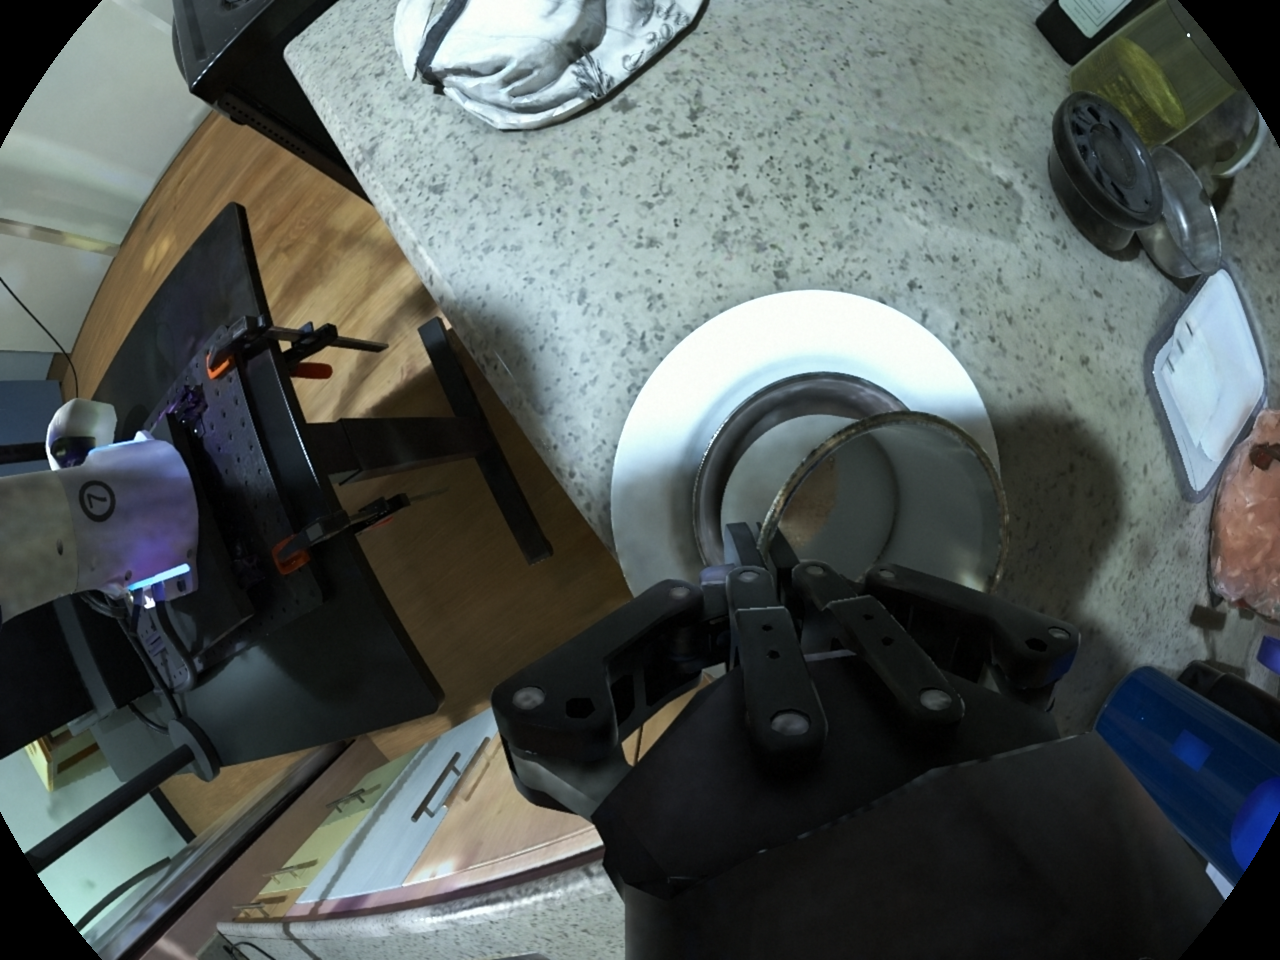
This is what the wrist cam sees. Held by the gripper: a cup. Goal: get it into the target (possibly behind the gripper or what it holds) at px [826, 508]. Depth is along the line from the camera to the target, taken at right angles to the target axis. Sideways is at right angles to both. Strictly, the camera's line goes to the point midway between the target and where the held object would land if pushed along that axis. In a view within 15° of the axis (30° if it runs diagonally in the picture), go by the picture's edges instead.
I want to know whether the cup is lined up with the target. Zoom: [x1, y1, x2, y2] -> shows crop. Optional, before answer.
[530, 260, 1100, 830]
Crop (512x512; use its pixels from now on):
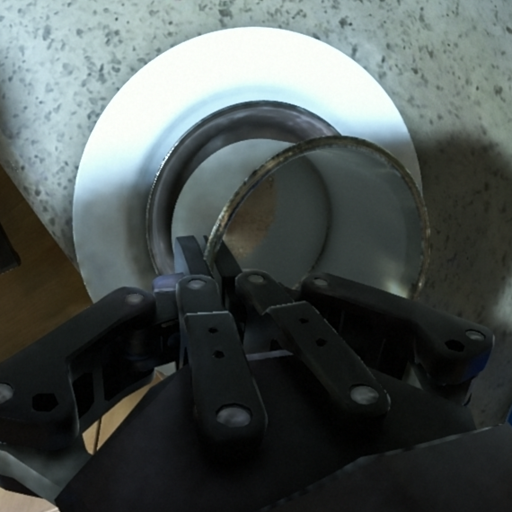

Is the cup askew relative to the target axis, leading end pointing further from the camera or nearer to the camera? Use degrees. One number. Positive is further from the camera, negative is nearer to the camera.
-7

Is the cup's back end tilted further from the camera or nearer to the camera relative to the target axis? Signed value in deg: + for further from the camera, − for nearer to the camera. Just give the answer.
7
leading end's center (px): [256, 227]
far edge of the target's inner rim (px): [349, 277]

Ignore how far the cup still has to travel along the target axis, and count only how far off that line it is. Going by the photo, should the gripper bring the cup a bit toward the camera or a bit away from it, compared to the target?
A bit away from the camera, 7.2 mm.
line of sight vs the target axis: 19 deg
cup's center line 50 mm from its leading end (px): [297, 254]
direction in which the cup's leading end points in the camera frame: [-0.03, -0.16, 0.99]
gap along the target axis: 9.6 mm
